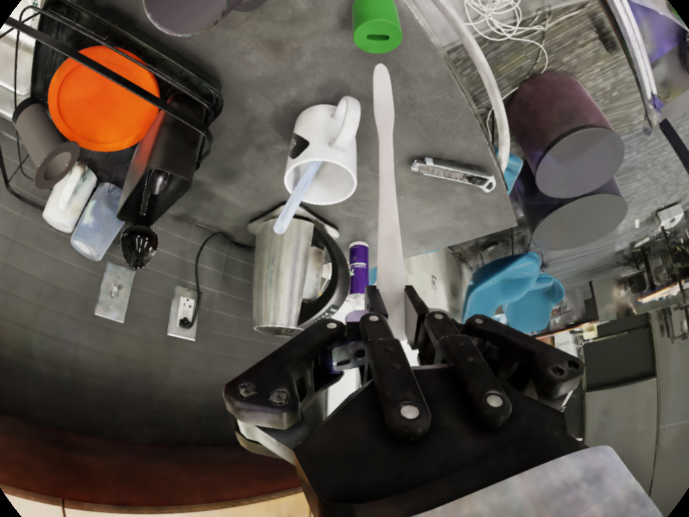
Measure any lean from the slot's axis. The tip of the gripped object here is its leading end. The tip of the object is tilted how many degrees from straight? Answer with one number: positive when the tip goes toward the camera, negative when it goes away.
-8.8°
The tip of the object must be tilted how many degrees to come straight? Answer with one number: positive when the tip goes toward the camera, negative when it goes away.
+8.8°
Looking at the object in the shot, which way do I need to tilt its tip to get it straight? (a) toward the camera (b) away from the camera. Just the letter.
a
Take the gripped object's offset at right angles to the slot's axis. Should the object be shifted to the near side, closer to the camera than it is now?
Yes
